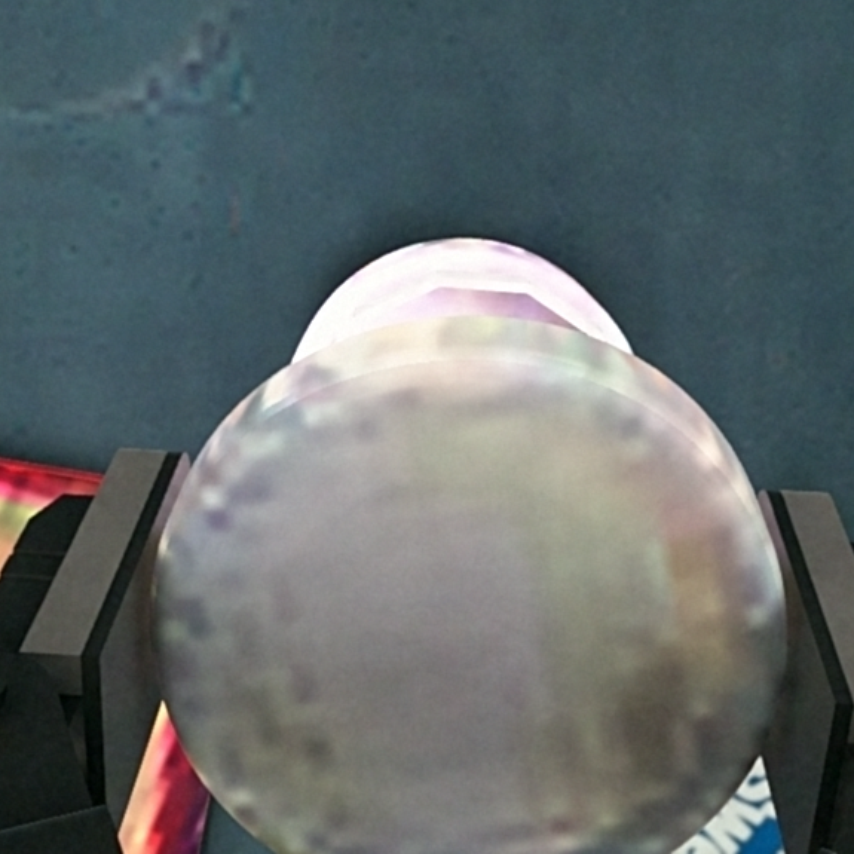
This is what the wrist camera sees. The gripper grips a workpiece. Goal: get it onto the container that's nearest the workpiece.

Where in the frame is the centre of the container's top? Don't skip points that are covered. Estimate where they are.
(470, 448)
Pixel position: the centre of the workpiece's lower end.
(471, 600)
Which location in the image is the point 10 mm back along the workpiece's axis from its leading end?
(468, 656)
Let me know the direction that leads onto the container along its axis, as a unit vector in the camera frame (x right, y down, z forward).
[-0.06, -0.17, 0.98]
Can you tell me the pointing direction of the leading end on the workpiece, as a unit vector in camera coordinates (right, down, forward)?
[0.01, -0.32, 0.95]
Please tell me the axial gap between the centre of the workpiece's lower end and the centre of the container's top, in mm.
86
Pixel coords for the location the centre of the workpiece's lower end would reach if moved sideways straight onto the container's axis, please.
(508, 685)
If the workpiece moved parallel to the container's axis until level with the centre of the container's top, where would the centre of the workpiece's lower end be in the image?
(446, 393)
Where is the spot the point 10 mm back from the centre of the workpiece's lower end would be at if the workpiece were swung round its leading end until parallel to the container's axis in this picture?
(476, 640)
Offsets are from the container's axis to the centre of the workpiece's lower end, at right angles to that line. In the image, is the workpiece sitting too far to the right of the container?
No
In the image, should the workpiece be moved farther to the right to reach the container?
Yes
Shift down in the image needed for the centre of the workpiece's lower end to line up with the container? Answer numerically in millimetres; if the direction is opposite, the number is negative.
9
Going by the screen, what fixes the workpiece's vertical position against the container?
Bring it lower
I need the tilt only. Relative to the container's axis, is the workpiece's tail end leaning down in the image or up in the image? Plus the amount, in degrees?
9° down
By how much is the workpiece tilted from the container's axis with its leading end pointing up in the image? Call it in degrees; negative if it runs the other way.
9
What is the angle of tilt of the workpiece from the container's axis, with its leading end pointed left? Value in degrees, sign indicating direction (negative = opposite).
-4
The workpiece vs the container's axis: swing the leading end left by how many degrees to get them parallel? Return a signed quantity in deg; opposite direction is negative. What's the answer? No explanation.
4
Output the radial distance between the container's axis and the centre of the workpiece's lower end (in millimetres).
10
